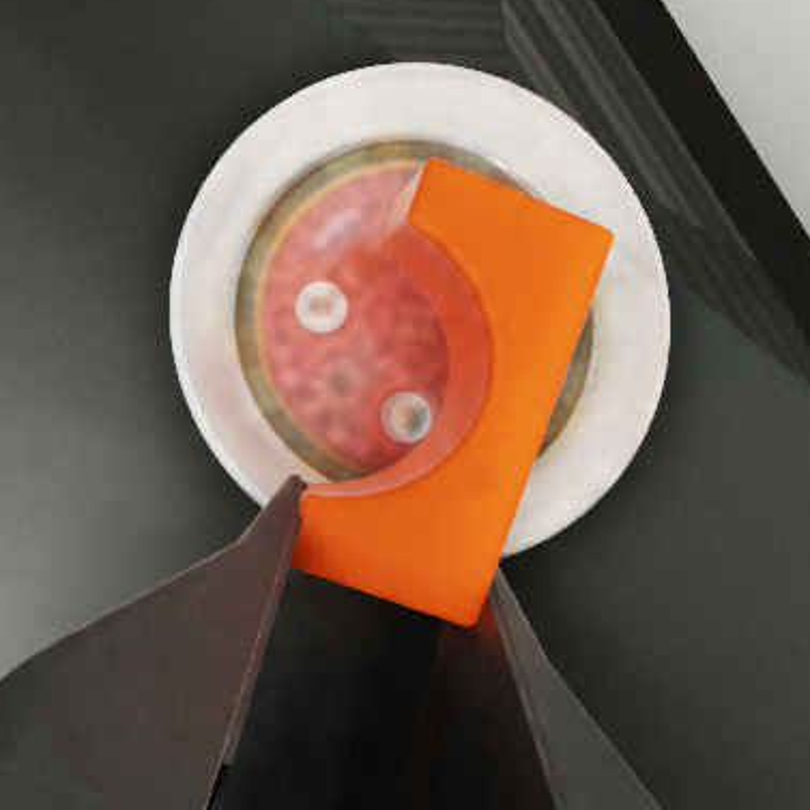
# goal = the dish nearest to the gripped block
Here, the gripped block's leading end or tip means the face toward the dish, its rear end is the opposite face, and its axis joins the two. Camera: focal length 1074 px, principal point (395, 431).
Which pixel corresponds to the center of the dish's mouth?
(431, 314)

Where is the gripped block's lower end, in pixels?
(415, 396)

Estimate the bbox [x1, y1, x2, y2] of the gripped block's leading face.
[270, 194, 555, 595]

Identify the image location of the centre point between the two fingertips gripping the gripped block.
(384, 552)

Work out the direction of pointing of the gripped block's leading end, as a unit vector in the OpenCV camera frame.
[-0.16, -0.02, 0.99]

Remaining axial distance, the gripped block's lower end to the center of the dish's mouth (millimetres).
Unclear when looking along the axis: about 0 to 16 mm. A look from the side would settle it.

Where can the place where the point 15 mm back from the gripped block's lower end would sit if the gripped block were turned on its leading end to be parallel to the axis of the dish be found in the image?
(434, 388)

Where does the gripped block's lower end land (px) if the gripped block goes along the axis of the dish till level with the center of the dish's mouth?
(413, 397)

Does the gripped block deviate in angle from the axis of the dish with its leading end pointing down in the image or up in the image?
Up

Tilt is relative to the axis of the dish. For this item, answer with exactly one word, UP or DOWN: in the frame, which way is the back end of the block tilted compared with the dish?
DOWN

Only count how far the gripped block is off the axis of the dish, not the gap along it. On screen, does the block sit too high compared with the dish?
No

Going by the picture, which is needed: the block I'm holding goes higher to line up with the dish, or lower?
higher

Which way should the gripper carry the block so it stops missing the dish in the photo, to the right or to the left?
It should carry it to the right.

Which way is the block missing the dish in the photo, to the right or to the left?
It's missing it to the left.

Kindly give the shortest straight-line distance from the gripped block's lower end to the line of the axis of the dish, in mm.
14.5
